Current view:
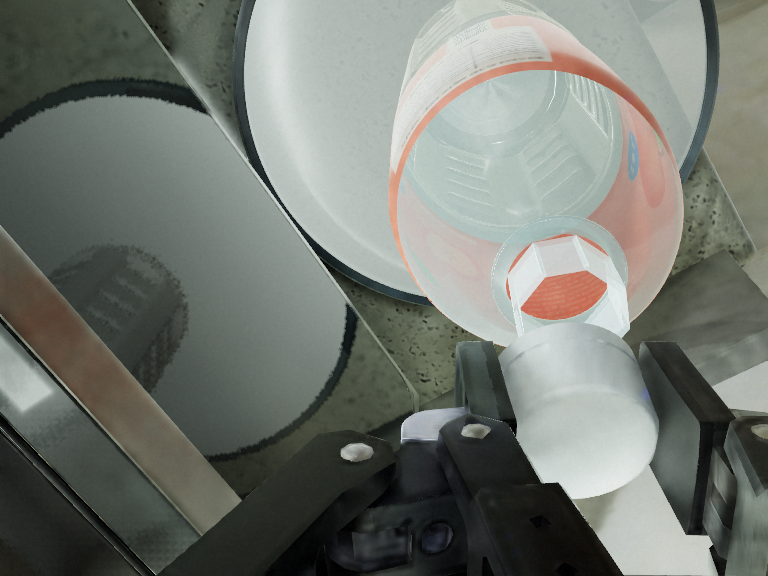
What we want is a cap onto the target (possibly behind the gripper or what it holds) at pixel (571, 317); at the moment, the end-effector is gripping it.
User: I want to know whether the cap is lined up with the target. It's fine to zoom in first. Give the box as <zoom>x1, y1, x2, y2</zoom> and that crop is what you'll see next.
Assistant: <zoom>458, 170, 768, 480</zoom>
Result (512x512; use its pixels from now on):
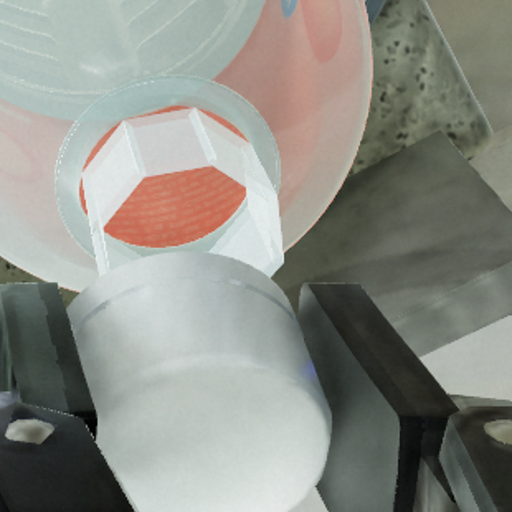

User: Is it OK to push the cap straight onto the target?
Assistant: Not yet. Swing the cap's tail end 9.7° toward the camera, pivoting on its leading end. Shift the cap 5.5 mm right and 8.2 mm toward the camera. Then guide it straight on.

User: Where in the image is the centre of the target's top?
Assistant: [187, 244]

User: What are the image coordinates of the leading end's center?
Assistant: [172, 347]

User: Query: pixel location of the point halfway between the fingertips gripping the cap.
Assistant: [171, 353]

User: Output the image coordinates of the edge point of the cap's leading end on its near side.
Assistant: [144, 254]

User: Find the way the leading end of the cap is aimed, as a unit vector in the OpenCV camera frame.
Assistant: [0.01, -0.56, 0.83]

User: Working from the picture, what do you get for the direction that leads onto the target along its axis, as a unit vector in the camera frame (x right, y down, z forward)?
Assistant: [0.06, -0.42, 0.91]

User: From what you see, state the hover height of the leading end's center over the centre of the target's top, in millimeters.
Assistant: 10.3 mm

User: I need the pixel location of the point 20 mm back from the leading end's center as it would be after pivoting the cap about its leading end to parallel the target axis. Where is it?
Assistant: [197, 438]

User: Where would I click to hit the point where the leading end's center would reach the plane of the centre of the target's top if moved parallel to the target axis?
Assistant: [162, 307]
